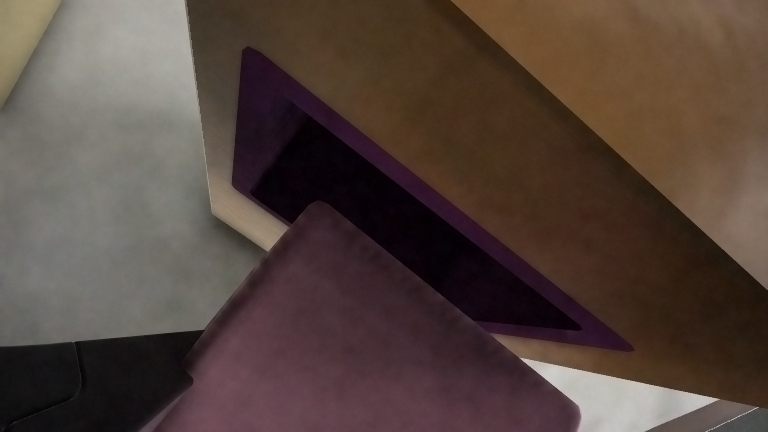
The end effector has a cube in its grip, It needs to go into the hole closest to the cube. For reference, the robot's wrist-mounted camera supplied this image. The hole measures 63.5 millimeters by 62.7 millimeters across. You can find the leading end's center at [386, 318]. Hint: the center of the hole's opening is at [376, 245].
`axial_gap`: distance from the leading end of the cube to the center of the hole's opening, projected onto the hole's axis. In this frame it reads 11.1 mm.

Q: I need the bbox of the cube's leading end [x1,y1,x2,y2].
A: [259, 192, 588, 408]
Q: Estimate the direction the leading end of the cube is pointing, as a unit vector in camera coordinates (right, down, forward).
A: [0.50, -0.73, 0.47]
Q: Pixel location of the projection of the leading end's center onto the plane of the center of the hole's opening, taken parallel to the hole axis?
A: [410, 278]
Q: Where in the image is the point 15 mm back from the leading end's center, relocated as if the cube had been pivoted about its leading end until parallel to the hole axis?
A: [352, 378]
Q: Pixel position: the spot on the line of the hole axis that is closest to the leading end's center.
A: [349, 288]
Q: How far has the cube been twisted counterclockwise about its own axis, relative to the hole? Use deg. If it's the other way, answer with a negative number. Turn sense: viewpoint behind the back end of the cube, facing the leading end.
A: 0
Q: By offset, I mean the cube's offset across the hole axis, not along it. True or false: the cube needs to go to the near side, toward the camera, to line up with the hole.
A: True
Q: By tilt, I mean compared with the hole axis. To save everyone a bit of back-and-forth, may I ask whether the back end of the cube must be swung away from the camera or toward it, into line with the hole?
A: Away
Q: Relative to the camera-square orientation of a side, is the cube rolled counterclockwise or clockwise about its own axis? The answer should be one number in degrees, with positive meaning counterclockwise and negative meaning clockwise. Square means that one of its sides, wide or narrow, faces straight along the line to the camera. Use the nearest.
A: -19
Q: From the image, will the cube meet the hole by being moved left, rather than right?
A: Yes
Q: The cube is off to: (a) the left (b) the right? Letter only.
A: b
